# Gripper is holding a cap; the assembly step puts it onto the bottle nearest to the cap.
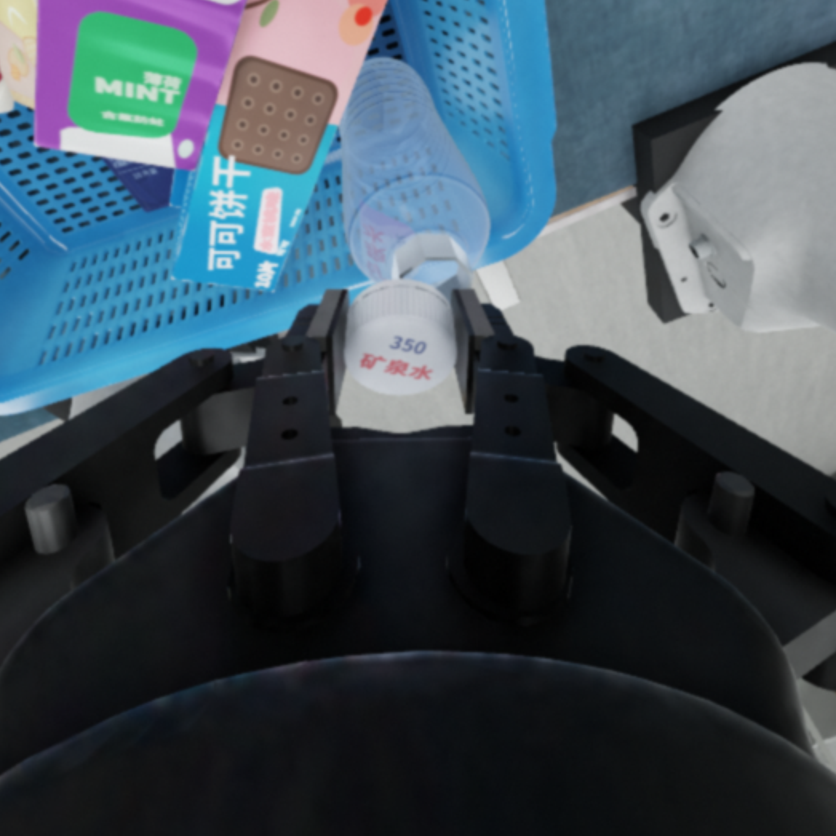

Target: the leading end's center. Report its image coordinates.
[400, 319]
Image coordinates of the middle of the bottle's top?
[435, 287]
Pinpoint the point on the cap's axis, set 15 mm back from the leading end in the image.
[400, 355]
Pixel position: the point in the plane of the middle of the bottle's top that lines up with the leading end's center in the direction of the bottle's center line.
[395, 291]
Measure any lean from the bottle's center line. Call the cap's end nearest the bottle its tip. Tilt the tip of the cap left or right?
Left
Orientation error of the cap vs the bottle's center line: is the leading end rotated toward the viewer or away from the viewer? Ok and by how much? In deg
Away, 3°
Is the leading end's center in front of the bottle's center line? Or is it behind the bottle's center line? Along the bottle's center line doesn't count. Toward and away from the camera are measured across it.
In front
